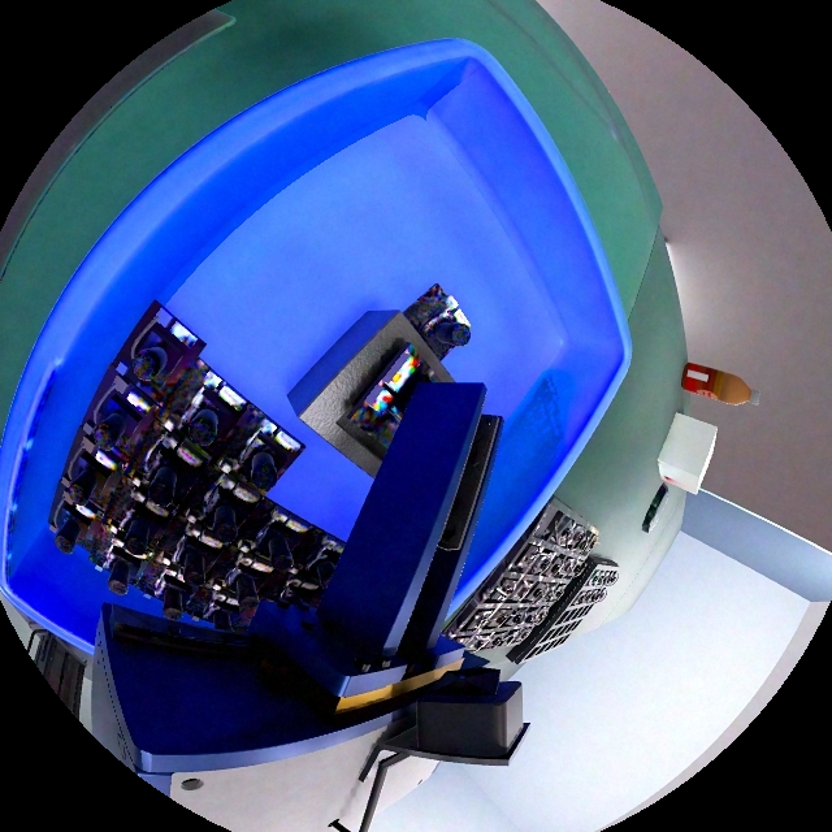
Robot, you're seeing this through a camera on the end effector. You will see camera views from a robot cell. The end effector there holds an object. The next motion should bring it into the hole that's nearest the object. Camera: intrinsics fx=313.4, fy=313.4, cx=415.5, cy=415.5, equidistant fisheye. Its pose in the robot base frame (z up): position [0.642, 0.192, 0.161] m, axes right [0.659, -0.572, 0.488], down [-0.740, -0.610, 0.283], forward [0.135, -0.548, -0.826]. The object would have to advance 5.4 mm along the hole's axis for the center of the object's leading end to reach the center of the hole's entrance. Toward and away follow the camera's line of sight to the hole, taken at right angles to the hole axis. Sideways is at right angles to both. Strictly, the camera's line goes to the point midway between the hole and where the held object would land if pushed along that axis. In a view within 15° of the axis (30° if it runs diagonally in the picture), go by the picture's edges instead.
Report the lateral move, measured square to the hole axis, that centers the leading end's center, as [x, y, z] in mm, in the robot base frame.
[-4.8, -5.2, 0.0]
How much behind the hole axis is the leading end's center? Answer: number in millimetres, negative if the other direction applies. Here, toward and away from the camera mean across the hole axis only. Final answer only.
-4
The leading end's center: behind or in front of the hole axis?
in front
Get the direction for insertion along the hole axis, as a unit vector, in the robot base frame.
[0.00, 0.00, -1.00]
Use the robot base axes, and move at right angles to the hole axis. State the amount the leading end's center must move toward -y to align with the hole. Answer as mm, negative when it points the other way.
5
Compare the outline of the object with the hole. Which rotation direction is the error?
Counterclockwise
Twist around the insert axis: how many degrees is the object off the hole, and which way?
3°, counterclockwise
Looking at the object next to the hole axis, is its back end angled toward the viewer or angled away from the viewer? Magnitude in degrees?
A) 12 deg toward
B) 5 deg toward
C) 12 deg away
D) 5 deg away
C
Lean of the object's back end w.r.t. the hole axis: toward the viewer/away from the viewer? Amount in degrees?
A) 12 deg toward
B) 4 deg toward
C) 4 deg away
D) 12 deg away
D
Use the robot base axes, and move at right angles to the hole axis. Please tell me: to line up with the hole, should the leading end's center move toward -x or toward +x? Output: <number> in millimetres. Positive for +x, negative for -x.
-5
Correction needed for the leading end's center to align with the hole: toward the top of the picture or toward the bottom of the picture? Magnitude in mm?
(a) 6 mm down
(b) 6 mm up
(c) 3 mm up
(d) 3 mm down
a
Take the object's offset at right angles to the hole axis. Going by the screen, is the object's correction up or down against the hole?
The correction is down on the screen.
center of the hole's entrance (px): [397, 416]
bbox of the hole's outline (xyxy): [334, 351, 449, 473]
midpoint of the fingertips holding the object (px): [461, 404]
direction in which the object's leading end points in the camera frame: [-0.63, -0.36, 0.69]
